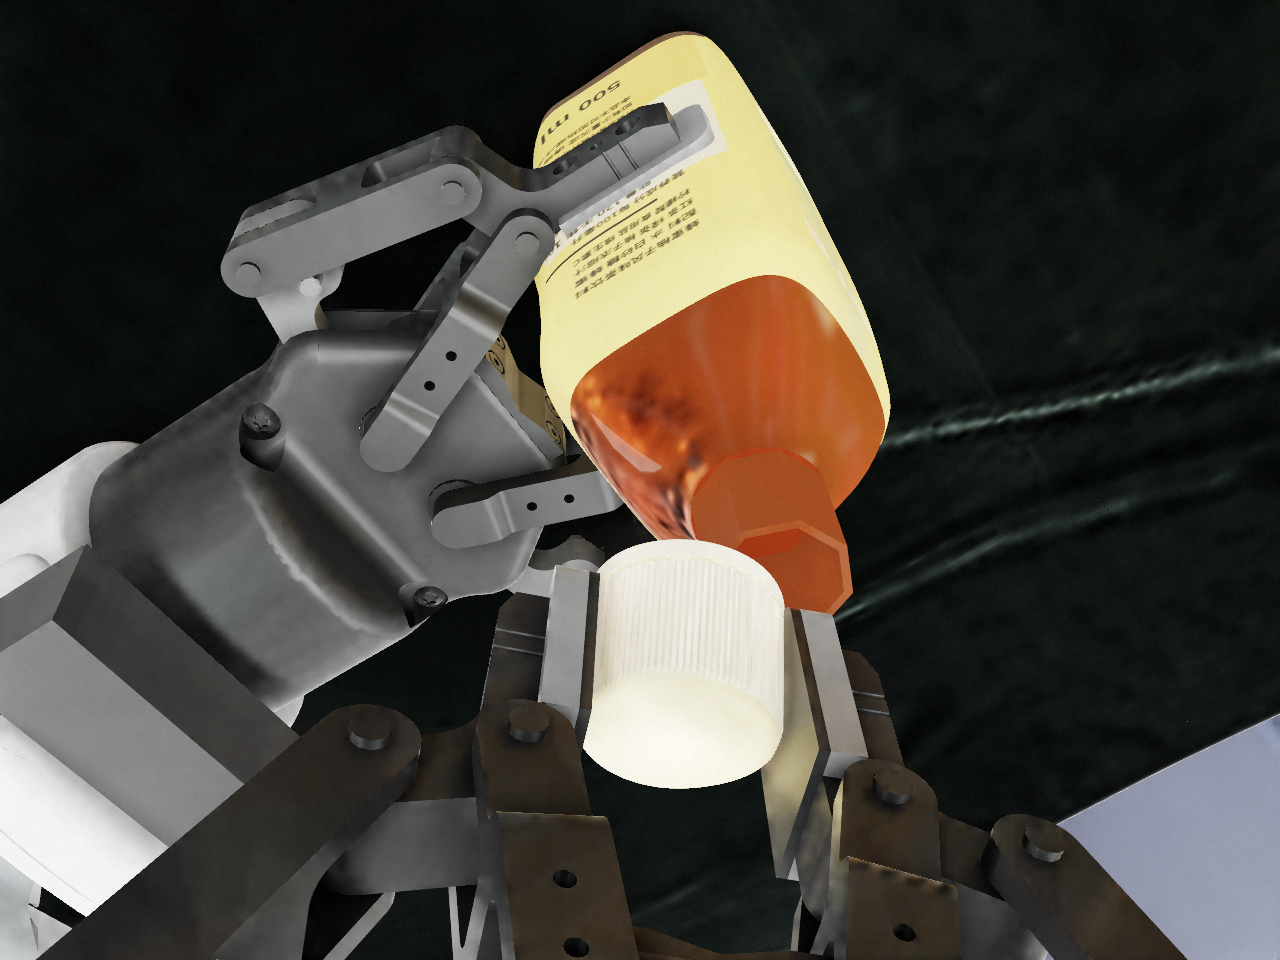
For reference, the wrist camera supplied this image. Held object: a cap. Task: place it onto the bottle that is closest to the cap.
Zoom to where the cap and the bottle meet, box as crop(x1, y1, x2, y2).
crop(390, 310, 1040, 960)
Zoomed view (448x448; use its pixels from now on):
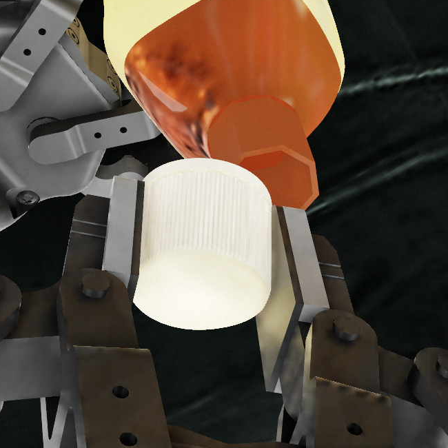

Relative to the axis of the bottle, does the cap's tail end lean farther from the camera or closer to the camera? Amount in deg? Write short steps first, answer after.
Leading end at (204, 200)
20 mm back along its center line: (200, 273)
If it were straight, that would be at (215, 259)
The difference has a component of 13.0 px farther from the camera
At about 3.6 px/mm, that's 13.0 / 3.6 = 3.6 mm
Its tail end leans asin(3.6 / 20) = 10° that way, so its leading end points closer to the camera
Final answer: Farther, 10°

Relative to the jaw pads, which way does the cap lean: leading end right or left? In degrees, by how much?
0°

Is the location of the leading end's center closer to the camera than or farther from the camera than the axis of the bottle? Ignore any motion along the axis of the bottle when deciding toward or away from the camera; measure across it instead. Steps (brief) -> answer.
Leading end at (204, 200), bottle at (268, 188)
Gap along the axis ≈ 4.7 mm
Pushed straight on, it lands at (201, 188)
Its miss has a component of 15.5 px closer to the camera
Scale that way ≈ 3.44 px/mm
Offset = 15.5 / 3.44 = 4.5 mm
Final answer: Closer

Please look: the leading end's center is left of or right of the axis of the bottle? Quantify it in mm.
Left, 15.0 mm

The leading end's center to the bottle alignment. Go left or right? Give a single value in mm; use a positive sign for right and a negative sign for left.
+15.0

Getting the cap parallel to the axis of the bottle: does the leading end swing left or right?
Left
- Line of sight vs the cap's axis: 50°
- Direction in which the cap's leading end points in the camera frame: [0.07, -0.71, 0.70]
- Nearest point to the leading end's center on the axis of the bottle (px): (272, 201)
